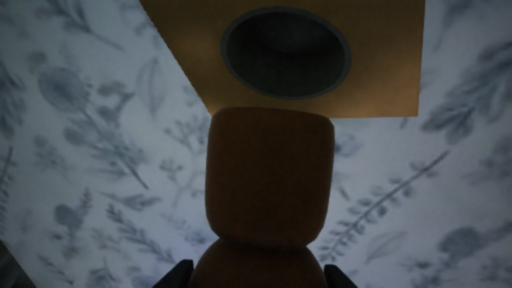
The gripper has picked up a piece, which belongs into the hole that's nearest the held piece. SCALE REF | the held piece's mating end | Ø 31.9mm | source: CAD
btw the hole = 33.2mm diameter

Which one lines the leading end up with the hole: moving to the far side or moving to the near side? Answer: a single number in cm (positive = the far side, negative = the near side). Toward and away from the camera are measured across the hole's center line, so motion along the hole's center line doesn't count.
0.0
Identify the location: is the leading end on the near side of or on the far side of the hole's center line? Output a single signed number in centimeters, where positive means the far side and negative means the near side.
0.0
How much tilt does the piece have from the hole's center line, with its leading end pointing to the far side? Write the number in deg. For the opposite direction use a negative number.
-28
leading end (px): (273, 115)
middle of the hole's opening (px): (284, 59)
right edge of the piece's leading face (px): (332, 120)
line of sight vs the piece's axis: 83 degrees
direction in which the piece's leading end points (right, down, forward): [0.08, -1.00, 0.04]
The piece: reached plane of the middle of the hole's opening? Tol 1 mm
no
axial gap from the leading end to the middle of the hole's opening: 1.9 cm
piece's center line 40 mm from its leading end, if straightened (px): (243, 273)
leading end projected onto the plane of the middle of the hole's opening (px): (284, 58)
